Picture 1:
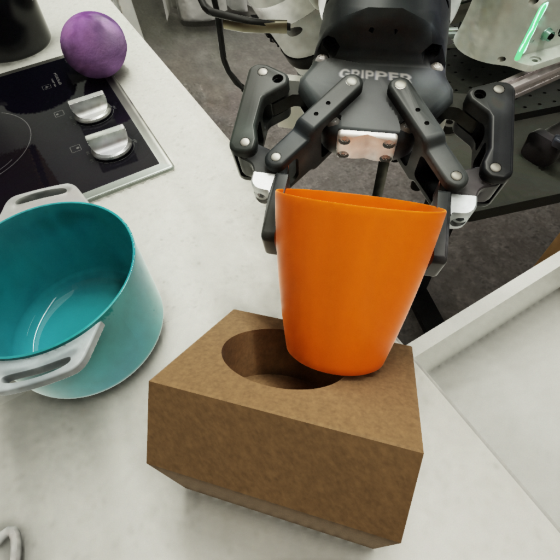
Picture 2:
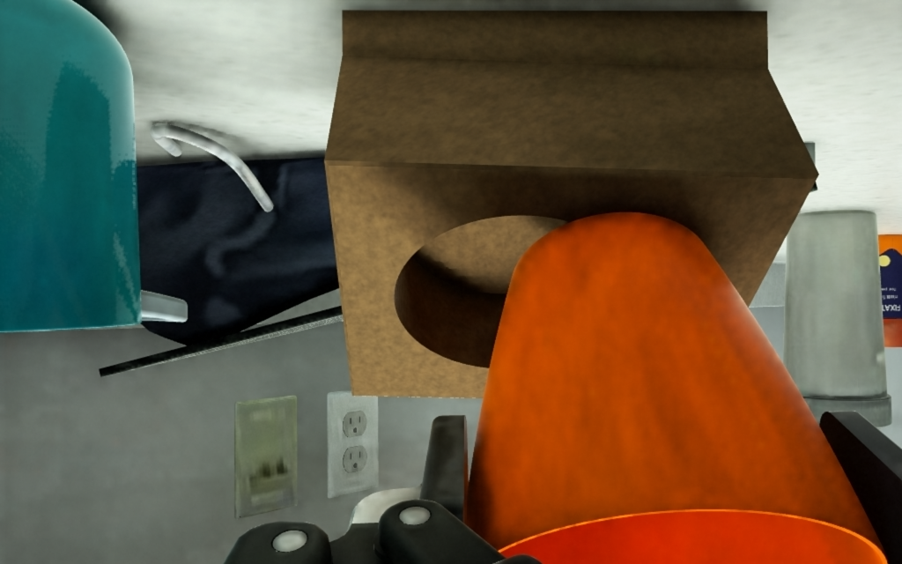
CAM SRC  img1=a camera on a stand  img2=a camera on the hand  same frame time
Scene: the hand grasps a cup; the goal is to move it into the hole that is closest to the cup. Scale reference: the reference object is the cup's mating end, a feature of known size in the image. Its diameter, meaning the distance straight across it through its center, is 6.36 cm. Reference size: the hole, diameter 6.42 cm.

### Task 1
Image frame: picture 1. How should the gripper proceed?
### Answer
Shift the cup 24.8 mm left and 8.5 mm towards the camera. Then guide it straight in.
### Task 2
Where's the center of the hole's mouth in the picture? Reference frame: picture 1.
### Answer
(285,354)
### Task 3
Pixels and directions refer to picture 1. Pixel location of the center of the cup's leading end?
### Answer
(334,352)
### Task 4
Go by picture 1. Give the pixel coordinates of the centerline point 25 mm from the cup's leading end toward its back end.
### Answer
(341,307)
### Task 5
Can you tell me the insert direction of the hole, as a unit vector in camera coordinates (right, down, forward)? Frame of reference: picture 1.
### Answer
[-0.11, 0.95, 0.28]
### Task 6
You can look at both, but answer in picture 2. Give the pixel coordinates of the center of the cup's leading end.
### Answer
(609,280)
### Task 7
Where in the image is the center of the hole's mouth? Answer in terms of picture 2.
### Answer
(513,301)
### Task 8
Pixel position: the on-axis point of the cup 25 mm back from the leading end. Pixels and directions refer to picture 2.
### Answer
(622,360)
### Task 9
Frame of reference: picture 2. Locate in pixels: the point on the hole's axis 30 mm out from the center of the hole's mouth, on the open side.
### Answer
(519,396)
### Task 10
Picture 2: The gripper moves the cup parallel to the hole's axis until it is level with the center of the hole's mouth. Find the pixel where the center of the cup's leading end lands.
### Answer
(607,275)
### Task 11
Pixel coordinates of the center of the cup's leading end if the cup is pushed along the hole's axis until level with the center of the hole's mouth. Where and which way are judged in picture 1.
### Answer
(333,355)
